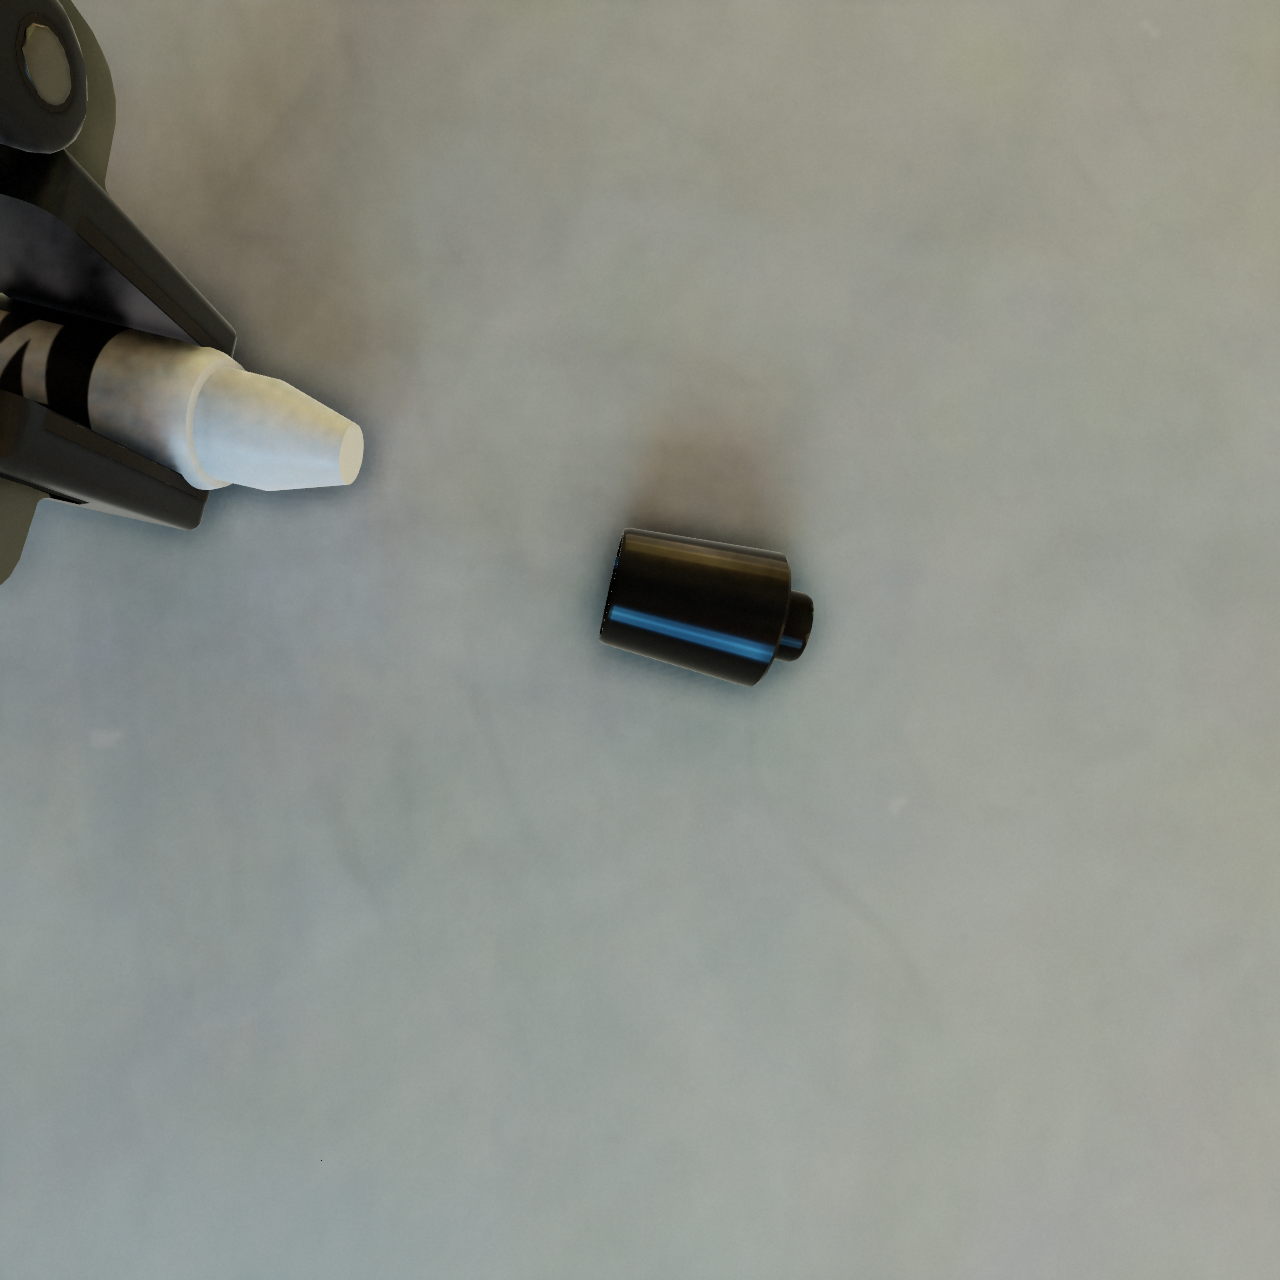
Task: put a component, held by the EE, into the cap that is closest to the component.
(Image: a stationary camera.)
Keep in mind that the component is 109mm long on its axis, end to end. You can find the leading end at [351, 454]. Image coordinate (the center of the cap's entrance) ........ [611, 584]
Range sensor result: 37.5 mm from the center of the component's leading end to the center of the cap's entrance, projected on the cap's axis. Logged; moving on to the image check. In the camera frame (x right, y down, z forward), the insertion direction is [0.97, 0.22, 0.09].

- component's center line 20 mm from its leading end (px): [196, 417]
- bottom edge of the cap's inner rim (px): [599, 635]
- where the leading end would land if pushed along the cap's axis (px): [626, 520]
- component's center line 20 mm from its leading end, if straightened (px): [196, 417]
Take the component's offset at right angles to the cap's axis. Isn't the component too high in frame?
Yes
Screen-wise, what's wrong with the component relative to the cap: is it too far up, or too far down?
It's too far up on the screen.
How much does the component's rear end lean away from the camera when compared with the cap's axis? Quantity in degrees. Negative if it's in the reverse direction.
0
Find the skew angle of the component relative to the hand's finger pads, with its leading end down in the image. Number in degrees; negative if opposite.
0
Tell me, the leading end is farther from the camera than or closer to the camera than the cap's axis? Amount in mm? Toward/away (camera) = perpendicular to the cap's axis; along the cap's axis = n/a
Can't tell exactly from this view: somewhere between 8.0 mm closer and 2.0 mm farther. I'd look again from closer, or from another side.
